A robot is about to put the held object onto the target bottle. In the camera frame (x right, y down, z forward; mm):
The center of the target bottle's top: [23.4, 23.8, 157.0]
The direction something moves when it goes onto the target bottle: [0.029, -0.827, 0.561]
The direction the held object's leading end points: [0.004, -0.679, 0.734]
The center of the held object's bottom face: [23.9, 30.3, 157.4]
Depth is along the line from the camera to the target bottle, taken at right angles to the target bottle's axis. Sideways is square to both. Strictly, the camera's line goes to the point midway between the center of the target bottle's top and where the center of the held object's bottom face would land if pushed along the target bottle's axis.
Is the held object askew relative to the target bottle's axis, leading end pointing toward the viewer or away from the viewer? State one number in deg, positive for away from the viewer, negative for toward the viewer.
13

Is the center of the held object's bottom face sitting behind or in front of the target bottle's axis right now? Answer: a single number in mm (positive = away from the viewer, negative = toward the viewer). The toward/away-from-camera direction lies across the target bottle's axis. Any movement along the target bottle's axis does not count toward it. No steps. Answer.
4.0

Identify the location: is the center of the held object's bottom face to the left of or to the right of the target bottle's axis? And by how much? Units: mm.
right, 0.1 mm

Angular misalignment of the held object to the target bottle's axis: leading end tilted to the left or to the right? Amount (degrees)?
left, 3 degrees
